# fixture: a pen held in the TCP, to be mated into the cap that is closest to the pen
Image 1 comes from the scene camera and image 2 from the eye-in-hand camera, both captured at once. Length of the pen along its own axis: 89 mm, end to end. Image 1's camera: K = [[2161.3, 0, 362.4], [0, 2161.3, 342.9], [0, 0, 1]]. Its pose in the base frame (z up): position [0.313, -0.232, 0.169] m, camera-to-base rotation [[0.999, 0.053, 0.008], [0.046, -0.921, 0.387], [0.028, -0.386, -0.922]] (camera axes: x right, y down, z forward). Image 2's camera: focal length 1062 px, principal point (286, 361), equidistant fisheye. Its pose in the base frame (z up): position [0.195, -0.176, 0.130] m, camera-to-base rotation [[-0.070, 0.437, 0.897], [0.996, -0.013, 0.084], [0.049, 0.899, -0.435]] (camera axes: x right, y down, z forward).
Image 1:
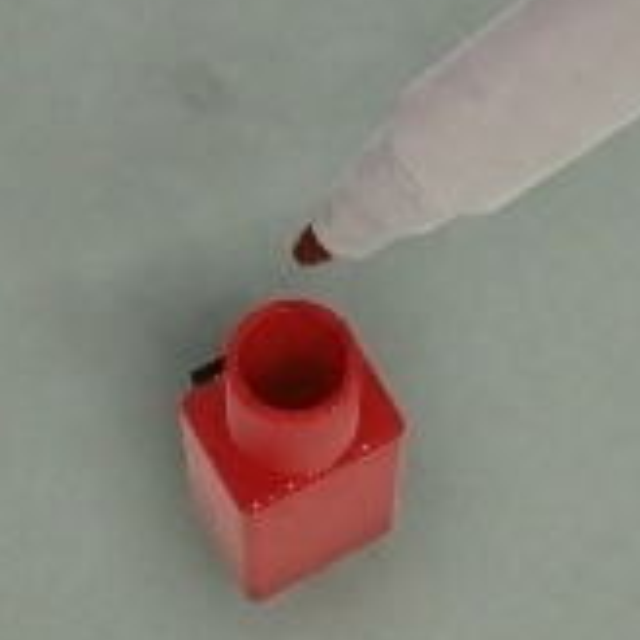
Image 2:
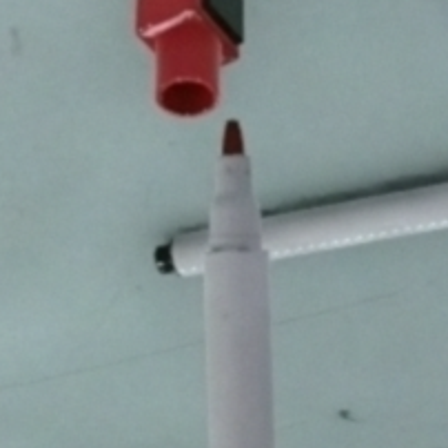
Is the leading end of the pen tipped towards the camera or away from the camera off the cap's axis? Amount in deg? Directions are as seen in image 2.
30 degrees towards

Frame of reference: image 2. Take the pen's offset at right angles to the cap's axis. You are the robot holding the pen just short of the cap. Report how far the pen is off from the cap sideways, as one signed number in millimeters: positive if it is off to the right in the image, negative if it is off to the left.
+6 mm

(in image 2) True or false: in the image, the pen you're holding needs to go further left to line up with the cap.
True

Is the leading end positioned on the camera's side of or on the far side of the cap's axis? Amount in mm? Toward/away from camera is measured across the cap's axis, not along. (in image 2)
0 mm

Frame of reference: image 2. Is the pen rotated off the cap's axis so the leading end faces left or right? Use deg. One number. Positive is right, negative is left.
-1
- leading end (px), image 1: (302, 255)
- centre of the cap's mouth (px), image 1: (292, 360)
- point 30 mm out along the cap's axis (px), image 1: (291, 153)
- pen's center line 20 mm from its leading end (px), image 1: (470, 134)
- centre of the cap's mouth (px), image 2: (187, 98)
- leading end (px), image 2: (232, 119)
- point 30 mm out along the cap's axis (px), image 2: (187, 285)
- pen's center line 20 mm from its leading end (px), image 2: (236, 264)
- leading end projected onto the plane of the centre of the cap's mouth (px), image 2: (231, 99)
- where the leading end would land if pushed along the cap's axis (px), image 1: (301, 277)
